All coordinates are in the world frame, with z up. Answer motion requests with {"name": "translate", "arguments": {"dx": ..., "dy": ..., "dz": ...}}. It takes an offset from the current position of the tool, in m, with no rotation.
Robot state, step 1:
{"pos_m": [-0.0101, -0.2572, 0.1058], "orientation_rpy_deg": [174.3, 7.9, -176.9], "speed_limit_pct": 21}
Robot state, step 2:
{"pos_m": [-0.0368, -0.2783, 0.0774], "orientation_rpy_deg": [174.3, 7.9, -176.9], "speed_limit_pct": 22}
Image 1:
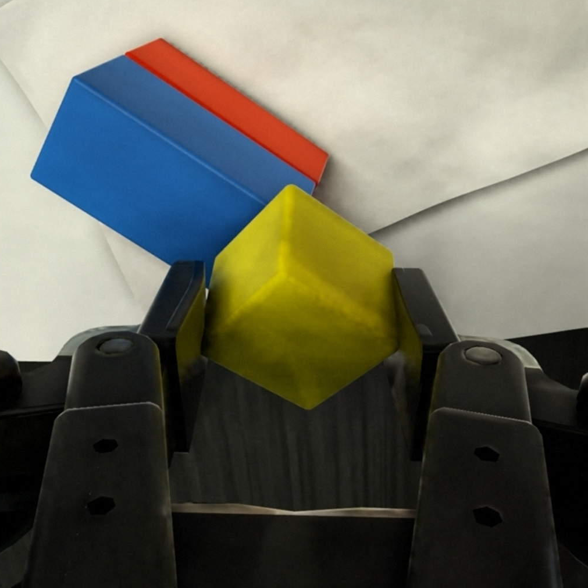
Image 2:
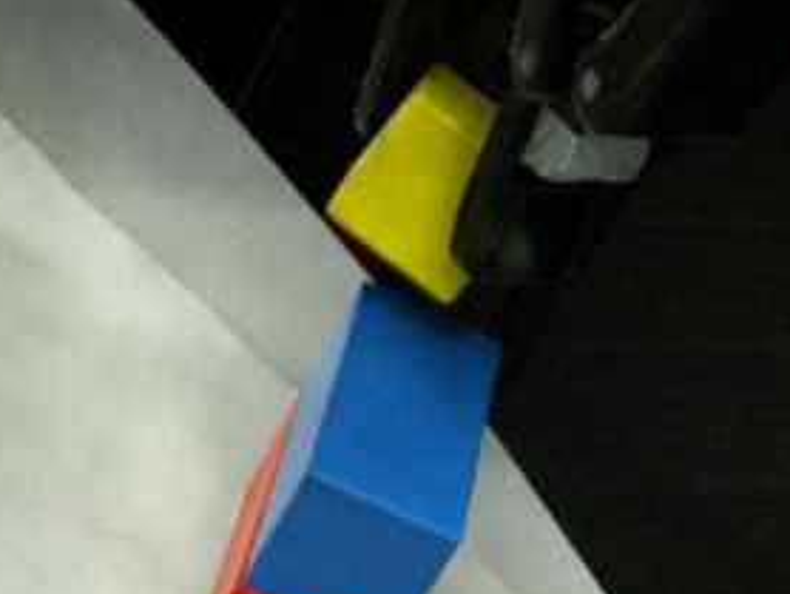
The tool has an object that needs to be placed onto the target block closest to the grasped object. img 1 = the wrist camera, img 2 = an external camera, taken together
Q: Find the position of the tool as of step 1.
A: [-0.0101, -0.2572, 0.1058]

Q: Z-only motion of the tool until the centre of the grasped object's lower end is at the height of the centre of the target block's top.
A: {"name": "translate", "arguments": {"dx": 0.0000, "dy": 0.0000, "dz": -0.0077}}
